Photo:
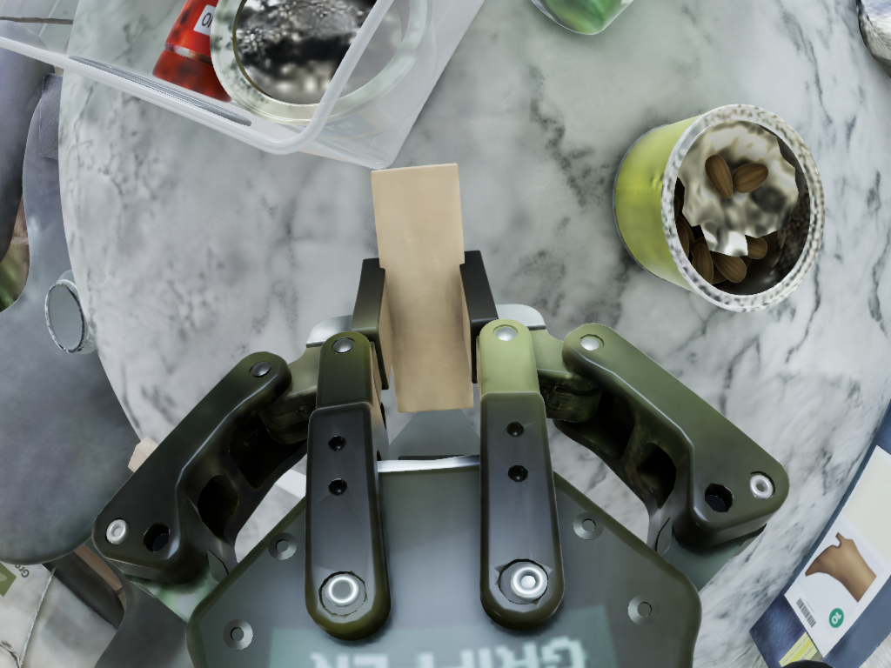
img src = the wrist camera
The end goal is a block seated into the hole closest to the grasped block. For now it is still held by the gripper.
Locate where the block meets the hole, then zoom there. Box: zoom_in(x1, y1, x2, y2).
zoom_in(220, 140, 670, 590)
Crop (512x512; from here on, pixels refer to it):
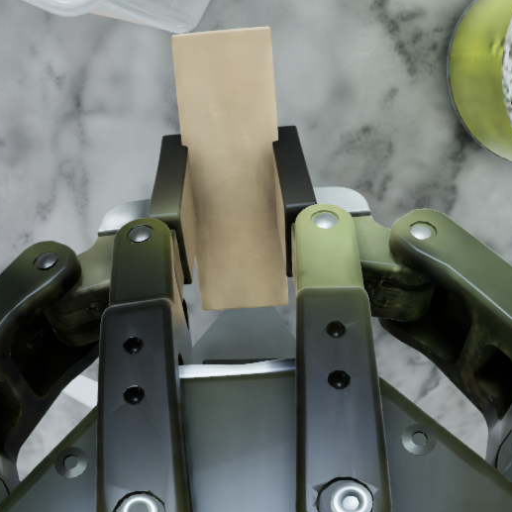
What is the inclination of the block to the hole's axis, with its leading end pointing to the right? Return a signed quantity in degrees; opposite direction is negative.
+1.3
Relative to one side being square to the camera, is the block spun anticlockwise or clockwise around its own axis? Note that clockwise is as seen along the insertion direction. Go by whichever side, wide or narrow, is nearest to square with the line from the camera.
Clockwise
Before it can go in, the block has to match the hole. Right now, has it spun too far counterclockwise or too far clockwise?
counterclockwise
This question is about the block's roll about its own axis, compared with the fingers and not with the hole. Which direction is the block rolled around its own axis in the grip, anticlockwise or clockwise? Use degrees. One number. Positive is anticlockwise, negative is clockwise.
-1.5
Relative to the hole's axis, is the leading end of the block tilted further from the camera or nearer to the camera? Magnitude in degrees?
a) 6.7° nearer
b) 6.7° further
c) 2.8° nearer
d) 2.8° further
d
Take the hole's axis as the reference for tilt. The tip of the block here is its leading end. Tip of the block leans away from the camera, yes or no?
Yes
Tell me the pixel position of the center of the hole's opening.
[242, 373]
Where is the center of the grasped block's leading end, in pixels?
[245, 296]
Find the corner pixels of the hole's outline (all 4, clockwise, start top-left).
[203, 359], [285, 357], [286, 388], [195, 389]
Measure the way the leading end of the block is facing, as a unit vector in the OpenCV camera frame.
[0.07, 0.94, 0.33]
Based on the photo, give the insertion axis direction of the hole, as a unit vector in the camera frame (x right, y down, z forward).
[0.05, 0.96, 0.28]
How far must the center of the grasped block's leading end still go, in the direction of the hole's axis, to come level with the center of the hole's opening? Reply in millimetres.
27.0 mm
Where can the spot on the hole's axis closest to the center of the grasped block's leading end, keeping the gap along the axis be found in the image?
[236, 297]
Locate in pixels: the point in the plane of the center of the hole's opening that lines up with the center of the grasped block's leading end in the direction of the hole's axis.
[250, 373]
